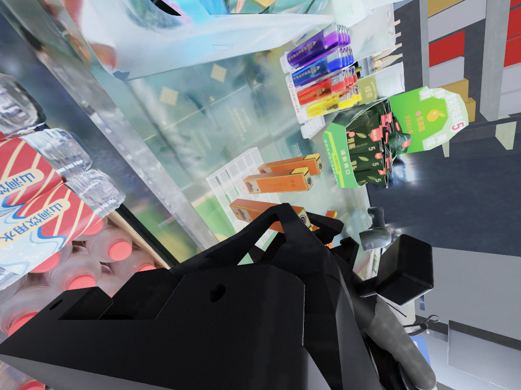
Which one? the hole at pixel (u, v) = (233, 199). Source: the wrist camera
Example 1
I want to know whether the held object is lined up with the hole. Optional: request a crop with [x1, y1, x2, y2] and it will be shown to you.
[200, 160, 300, 260]
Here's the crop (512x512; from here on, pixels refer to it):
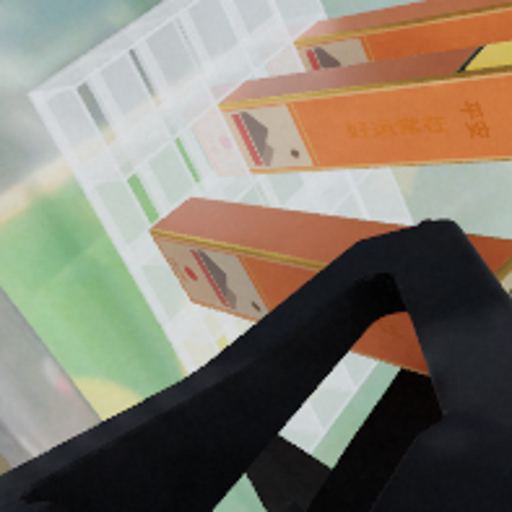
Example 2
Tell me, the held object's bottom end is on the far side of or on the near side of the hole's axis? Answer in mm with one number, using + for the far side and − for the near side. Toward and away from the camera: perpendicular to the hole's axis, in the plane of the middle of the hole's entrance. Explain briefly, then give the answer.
Leading end at x=191, y=249, hole at x=171, y=201
Gap along the axis ≈ 5.9 mm
Pushed straight in, it lands at x=170, y=248
Its miss has a component of 0.7 px to the near side
Scale that way ≈ 4.02 px/mm
Offset = 0.7 / 4.02 = 0.2 mm
So: -0.2
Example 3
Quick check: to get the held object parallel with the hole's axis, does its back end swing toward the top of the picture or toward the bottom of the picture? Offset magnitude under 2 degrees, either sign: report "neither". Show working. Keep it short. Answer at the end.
Leading end at x=191, y=249
30 mm back along its center line: x=283, y=270
If it were straight, that would be at x=311, y=252
The difference has a component of 16.8 px toward the bottom of the picture
At about 6.1 px/mm, that's 16.8 / 6.1 = 2.8 mm
Its back end leans asin(2.8 / 30) = 5° that way, so its leading end points toward the top of the picture
So: Up
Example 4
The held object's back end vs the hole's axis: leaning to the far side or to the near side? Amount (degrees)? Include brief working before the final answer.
Leading end at x=191, y=249
30 mm back along its center line: x=283, y=270
If it were straight, that would be at x=311, y=252
The difference has a component of 24.3 px to the near side
At about 4.08 px/mm, that's 24.3 / 4.08 = 6.0 mm
Its back end leans asin(6.0 / 30) = 12° that way, so its leading end points to the far side
So: 12 degrees to the near side
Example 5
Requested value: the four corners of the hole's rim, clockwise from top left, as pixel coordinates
x=127, y=180, x=171, y=142, x=212, y=221, x=171, y=260
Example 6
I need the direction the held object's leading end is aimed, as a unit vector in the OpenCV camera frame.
[-0.60, -0.05, 0.80]
